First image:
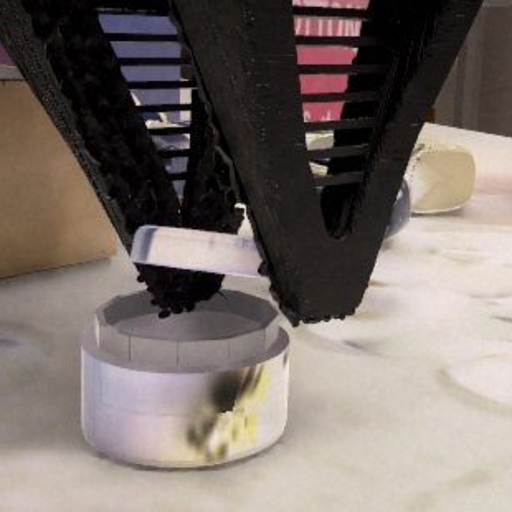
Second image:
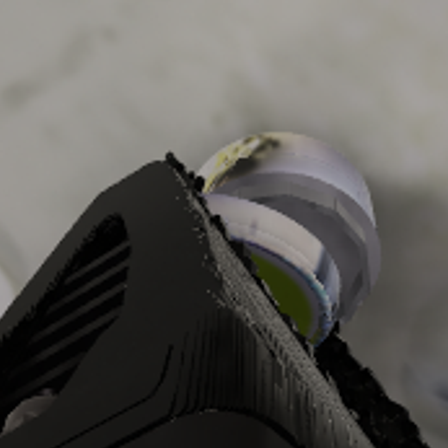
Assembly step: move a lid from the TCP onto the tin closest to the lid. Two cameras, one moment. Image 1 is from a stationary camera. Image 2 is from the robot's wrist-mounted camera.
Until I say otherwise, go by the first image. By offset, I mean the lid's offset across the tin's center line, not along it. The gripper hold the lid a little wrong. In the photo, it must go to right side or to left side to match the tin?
Left side

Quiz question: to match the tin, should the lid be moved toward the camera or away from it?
Away from it

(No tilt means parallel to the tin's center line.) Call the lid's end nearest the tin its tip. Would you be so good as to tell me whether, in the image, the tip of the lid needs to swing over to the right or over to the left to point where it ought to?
It needs to swing 7° over to the right.

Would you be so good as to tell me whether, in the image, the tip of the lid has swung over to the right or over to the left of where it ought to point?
It has swung 7° over to the left.

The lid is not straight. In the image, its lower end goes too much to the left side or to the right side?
left

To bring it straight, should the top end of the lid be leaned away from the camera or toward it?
Lean it 16 degrees toward the camera.
